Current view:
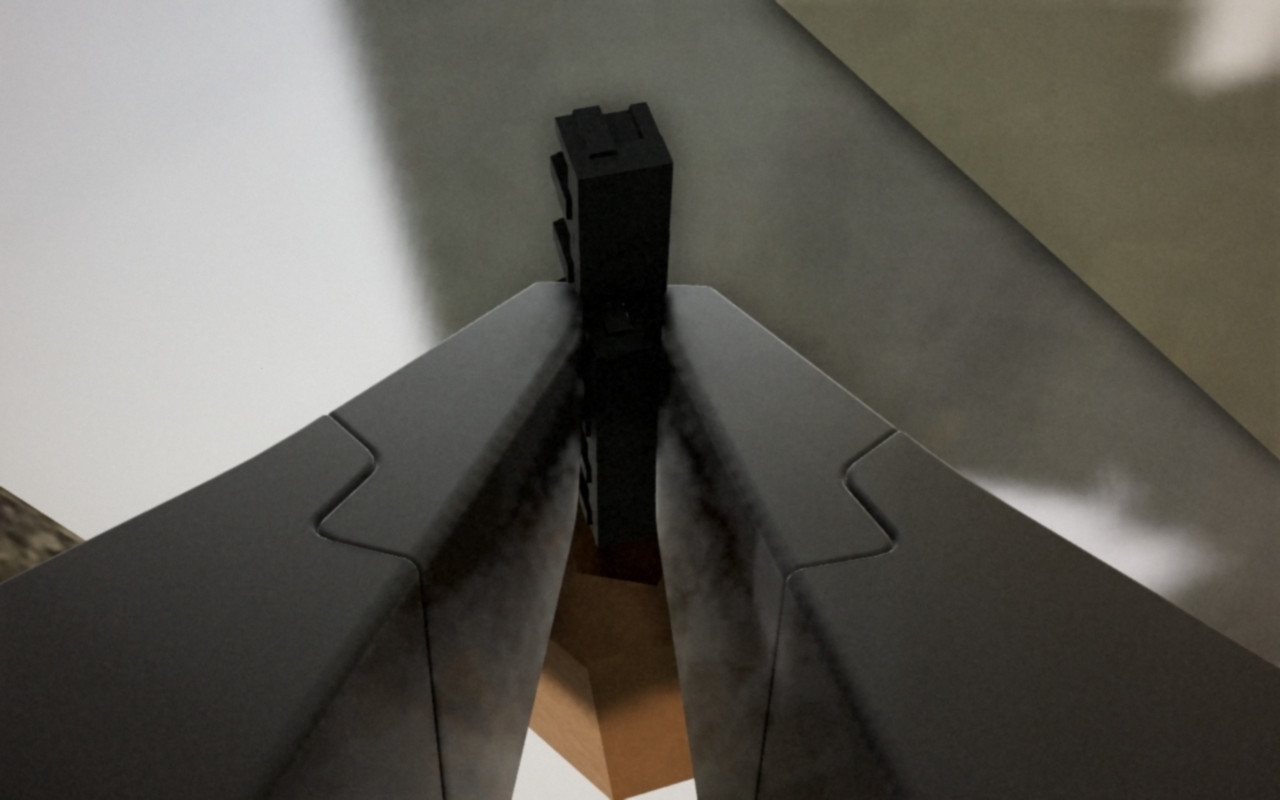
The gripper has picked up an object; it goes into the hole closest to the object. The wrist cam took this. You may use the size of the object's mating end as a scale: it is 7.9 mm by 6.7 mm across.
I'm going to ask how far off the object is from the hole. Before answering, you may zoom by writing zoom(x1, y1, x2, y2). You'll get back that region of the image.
zoom(380, 270, 770, 660)
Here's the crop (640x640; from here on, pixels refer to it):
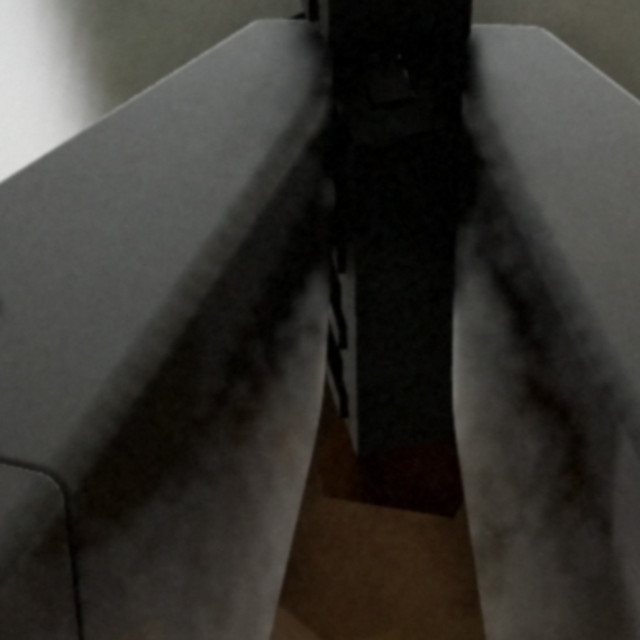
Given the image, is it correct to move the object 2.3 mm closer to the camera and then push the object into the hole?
Not yet. Tilt the object's rear end 5° left and 6° farther from the camera, pivoting on its leading end. Twist it 30° clockwise, as seen from its rear end. Then make that move, and push it straight in.
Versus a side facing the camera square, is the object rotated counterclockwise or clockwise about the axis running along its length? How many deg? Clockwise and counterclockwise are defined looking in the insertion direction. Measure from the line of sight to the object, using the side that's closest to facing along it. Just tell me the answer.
Counterclockwise, 17°
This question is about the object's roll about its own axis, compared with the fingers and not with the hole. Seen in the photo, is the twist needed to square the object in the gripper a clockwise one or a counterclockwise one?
It's a clockwise twist.
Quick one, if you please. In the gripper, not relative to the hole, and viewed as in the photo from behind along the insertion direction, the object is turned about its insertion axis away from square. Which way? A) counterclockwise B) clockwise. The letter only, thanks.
A
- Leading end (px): [400, 398]
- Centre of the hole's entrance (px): [401, 451]
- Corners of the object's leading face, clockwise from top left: [326, 364], [443, 338], [476, 433], [356, 461]
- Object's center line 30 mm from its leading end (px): [409, 50]
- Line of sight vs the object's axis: 33°
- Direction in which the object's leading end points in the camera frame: [-0.02, 0.61, 0.79]
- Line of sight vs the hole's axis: 37°
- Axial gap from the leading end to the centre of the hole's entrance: 1.8 mm
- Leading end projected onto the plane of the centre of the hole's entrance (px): [403, 418]
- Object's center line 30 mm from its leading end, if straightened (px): [346, 9]
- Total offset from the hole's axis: 2.4 mm
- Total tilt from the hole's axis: 8°
